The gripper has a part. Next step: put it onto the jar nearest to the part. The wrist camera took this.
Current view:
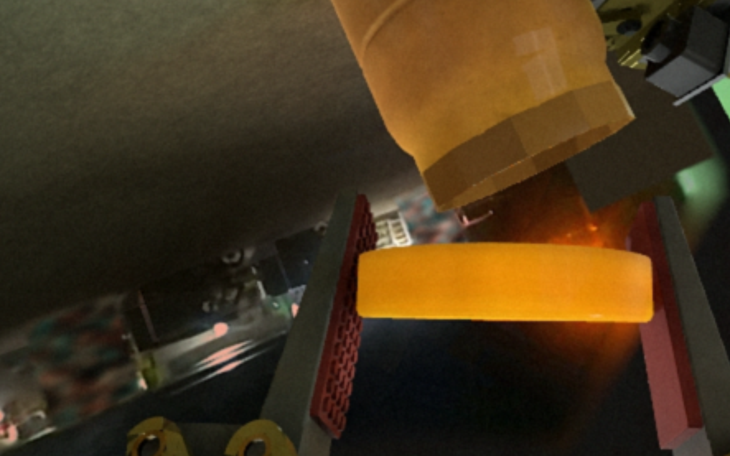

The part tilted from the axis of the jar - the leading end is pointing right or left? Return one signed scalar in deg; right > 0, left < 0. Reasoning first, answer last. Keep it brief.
Leading end at x=503, y=262
10 mm back along its center line: x=503, y=301
If it were straight, that would be at x=519, y=297
The difference has a component of 15.6 px left
At about 3.8 px/mm, that's 15.6 / 3.8 = 4.1 mm
Its rear end leans asin(4.1 / 10) = 24° that way, so its leading end points right
Answer: 24
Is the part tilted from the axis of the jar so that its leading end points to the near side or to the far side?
far side
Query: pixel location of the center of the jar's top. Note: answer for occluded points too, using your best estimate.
x=534, y=167
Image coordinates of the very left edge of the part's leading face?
x=369, y=262
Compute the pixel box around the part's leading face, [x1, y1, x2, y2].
[359, 243, 650, 274]
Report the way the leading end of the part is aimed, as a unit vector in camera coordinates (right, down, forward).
[0.02, -0.96, 0.28]
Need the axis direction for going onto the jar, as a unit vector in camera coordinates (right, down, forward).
[-0.41, -0.90, 0.14]
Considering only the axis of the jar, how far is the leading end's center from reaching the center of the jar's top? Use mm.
21.4 mm
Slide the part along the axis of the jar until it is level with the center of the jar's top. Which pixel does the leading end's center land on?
x=470, y=189
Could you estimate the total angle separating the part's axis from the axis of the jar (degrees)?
26°
